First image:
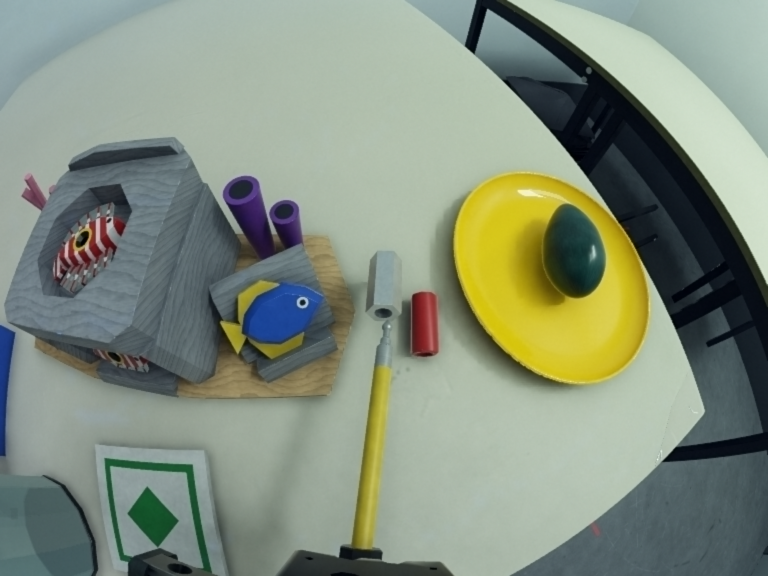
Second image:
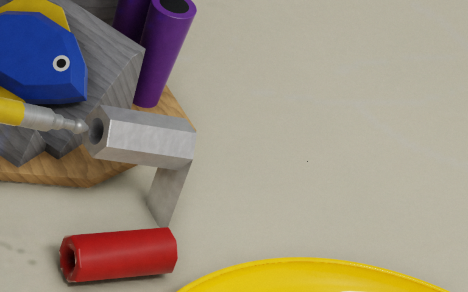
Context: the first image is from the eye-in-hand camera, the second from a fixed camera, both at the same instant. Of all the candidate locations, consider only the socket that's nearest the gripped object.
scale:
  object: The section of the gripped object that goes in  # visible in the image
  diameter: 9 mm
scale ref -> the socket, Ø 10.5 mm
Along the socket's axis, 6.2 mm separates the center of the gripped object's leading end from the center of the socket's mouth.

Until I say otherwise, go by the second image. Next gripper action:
Swing the gripped object's back end 3 degrees toward the bottom of the picture and 2 degrees toward the viewer, pivoting on its leading end. Shift the gripped object 0.6 mm toward the bottom of the picture and 3.8 mm away from the viewer. Then guide it straight in.
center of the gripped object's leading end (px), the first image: [388, 320]
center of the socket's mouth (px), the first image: [383, 313]
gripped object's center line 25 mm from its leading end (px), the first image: [383, 360]
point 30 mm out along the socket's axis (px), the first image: [380, 360]
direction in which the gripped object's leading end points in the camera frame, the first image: [0.10, -0.78, 0.61]
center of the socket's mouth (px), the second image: [95, 131]
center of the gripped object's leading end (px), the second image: [87, 128]
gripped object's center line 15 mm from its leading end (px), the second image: [53, 121]
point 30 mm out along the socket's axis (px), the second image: [29, 120]
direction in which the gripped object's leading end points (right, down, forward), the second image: [0.81, 0.17, 0.56]
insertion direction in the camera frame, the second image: [0.79, 0.12, 0.60]
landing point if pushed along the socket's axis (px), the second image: [101, 130]
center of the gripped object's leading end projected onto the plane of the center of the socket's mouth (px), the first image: [388, 311]
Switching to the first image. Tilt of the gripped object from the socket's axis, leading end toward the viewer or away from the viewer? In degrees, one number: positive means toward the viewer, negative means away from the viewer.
-1
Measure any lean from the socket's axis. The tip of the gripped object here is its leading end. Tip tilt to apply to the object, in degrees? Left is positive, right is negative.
+3°
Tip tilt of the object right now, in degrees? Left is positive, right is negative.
-3°
